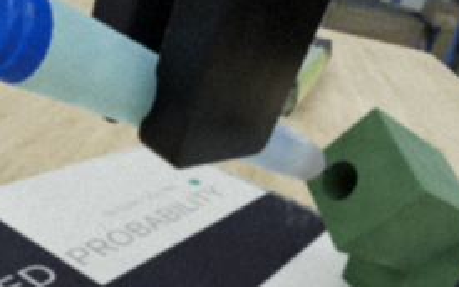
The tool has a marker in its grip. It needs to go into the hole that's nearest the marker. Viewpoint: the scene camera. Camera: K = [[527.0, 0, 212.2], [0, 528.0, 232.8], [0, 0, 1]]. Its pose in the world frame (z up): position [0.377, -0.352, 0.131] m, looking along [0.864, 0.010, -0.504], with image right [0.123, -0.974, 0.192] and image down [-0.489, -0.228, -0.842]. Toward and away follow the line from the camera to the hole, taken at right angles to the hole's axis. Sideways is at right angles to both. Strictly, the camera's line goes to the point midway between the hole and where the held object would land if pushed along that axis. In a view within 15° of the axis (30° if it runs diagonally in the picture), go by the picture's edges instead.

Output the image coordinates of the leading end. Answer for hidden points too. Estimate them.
[323, 169]

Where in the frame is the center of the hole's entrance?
[339, 180]

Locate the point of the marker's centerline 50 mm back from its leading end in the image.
[230, 128]

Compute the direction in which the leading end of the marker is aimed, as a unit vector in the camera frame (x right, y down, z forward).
[0.50, 0.03, 0.87]

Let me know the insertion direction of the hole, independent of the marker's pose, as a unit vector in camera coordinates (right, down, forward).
[0.71, 0.18, 0.68]

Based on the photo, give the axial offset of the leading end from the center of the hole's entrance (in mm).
11.2 mm

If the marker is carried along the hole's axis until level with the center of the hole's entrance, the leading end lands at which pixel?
[347, 180]

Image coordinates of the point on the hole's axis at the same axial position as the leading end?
[315, 169]

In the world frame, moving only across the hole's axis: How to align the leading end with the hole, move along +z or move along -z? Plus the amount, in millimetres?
-z, 1.2 mm

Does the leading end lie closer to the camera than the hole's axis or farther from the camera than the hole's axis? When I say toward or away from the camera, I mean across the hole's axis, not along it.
closer

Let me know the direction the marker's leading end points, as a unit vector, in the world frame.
[0.80, -0.48, -0.37]

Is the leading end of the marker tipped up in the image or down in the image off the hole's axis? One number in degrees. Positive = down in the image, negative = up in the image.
-1

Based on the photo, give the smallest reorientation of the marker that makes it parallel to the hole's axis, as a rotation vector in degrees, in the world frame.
[-6, 4, -17]

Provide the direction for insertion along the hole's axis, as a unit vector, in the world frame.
[0.59, -0.73, -0.36]

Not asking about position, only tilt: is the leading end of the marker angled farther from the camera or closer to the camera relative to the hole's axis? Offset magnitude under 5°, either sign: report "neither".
farther

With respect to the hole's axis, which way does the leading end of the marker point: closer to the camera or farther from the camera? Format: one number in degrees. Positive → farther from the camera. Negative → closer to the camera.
19
